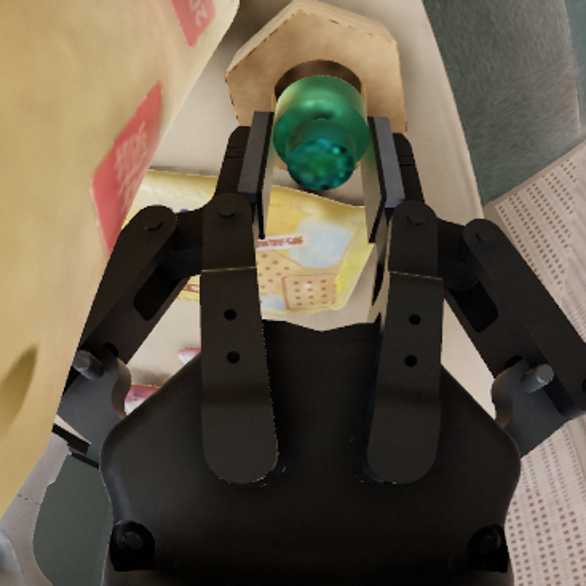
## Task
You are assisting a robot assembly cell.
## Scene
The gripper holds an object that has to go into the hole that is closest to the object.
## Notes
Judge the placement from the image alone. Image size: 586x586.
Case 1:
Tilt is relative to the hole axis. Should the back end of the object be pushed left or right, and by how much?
Right, 2.7°

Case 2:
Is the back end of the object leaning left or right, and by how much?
Left, 2.7°

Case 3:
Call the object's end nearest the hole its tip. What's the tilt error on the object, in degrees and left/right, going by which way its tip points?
2.7° right

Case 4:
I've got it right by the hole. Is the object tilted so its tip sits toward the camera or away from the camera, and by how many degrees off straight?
Tip toward the camera, 7.8°

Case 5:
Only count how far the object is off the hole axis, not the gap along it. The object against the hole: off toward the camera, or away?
toward the camera
